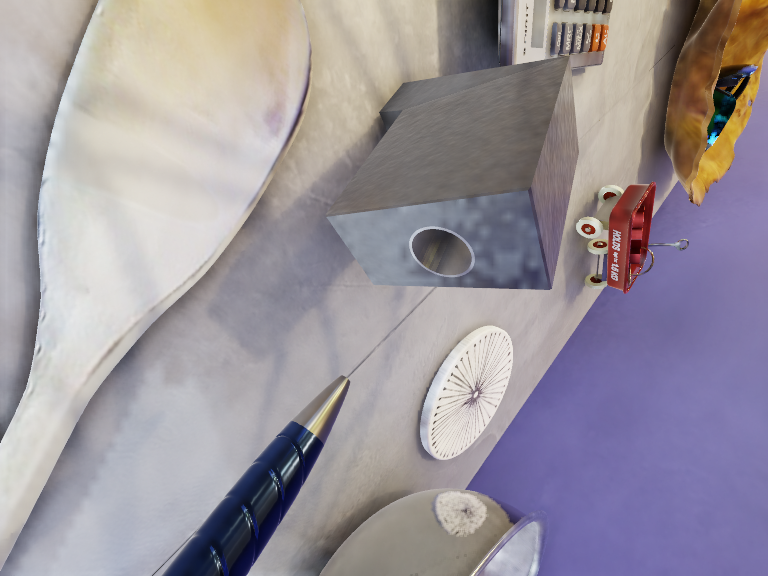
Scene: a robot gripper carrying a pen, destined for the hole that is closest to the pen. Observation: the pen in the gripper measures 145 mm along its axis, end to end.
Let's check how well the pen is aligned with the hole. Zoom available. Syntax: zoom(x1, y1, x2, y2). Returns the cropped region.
zoom(130, 126, 580, 576)
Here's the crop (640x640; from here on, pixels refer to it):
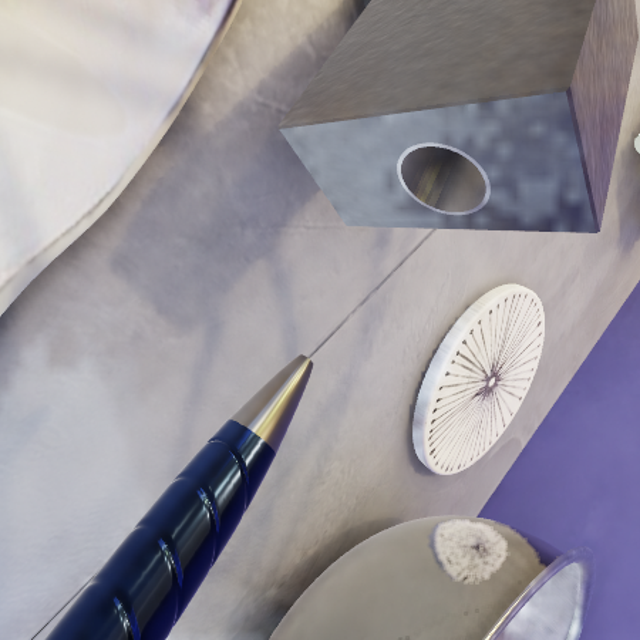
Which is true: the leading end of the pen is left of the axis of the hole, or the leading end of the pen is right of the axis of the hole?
Left
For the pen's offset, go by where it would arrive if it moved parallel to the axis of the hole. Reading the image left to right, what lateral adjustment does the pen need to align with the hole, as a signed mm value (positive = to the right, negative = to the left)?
+7.7 mm
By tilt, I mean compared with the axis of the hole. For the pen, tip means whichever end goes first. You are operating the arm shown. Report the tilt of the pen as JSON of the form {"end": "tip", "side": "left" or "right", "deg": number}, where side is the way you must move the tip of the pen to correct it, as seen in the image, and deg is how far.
{"end": "tip", "side": "left", "deg": 8}
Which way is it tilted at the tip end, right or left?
right
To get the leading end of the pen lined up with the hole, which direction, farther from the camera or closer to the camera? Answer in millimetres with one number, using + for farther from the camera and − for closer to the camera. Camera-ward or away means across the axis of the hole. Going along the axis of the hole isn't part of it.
-9.3
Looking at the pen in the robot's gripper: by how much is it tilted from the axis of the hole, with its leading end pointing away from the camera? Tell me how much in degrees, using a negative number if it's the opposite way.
+6
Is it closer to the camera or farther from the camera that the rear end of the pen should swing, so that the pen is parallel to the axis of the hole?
Farther
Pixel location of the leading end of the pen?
(306, 360)
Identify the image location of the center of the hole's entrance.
(442, 181)
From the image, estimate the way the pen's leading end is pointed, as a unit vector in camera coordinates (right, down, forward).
[0.50, -0.64, 0.59]
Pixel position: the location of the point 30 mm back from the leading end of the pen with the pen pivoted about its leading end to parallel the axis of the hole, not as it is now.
(199, 569)
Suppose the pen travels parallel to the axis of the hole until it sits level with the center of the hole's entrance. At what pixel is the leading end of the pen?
(391, 191)
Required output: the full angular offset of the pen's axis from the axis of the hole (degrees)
10 degrees
